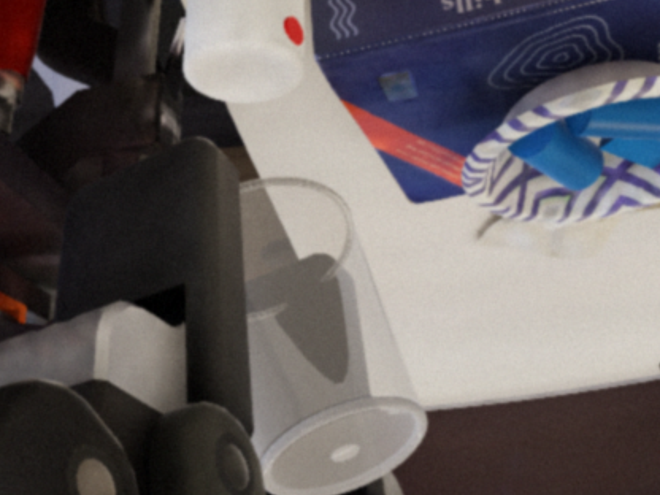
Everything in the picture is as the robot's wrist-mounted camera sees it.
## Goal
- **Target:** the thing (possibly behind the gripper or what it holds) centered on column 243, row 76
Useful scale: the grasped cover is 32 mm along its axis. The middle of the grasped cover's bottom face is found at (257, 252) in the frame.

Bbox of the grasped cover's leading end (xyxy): [158, 175, 352, 318]
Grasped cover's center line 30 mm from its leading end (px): (340, 444)
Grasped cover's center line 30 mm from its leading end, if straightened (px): (259, 486)
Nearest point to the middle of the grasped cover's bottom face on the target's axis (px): (241, 256)
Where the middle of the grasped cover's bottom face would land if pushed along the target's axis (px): (257, 69)

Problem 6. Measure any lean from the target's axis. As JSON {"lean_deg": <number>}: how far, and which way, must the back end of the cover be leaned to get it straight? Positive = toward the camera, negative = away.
{"lean_deg": -24}

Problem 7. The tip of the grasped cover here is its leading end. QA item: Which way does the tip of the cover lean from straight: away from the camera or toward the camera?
The tip leans 24° away from the camera.

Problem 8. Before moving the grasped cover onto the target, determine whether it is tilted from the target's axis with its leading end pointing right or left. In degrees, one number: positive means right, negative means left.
-16

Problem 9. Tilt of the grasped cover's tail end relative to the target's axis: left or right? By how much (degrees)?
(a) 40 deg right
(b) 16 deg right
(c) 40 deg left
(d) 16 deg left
b

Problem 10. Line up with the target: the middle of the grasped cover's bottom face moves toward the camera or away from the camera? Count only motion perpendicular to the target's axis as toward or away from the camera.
Away

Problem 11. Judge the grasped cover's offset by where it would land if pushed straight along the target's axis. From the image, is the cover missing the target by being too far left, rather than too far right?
No
